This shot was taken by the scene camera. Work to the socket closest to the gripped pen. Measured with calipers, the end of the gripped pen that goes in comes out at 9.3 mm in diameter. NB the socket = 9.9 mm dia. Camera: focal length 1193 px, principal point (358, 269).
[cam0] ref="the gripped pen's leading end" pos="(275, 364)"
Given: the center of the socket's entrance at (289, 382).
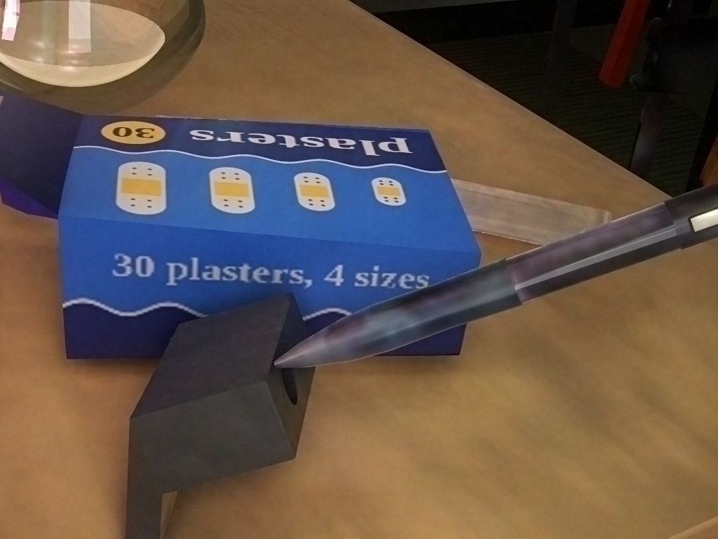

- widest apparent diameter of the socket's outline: 47 px
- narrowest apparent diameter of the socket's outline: 11 px
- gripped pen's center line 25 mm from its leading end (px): (391, 324)
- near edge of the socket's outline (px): (283, 384)
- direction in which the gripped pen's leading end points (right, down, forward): [-0.93, 0.33, 0.18]
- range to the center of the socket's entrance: 25.0 cm
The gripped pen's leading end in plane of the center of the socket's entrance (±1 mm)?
yes
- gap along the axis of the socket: 0.5 mm
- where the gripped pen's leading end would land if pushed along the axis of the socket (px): (272, 365)
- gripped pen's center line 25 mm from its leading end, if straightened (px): (394, 331)
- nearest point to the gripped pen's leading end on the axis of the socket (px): (291, 381)
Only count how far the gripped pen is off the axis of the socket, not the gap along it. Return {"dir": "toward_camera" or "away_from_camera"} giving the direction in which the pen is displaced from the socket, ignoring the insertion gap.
{"dir": "toward_camera"}
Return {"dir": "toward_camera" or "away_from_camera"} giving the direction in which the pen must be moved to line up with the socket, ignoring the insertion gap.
{"dir": "away_from_camera"}
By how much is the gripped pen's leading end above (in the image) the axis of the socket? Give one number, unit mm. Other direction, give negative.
4.2
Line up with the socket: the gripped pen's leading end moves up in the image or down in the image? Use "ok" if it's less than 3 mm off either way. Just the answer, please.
down
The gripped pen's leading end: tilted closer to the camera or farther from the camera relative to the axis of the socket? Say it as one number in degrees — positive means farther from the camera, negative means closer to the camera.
1
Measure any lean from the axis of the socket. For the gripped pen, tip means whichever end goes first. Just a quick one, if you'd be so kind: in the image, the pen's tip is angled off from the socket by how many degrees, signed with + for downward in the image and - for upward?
+4°
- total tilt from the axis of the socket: 4 deg
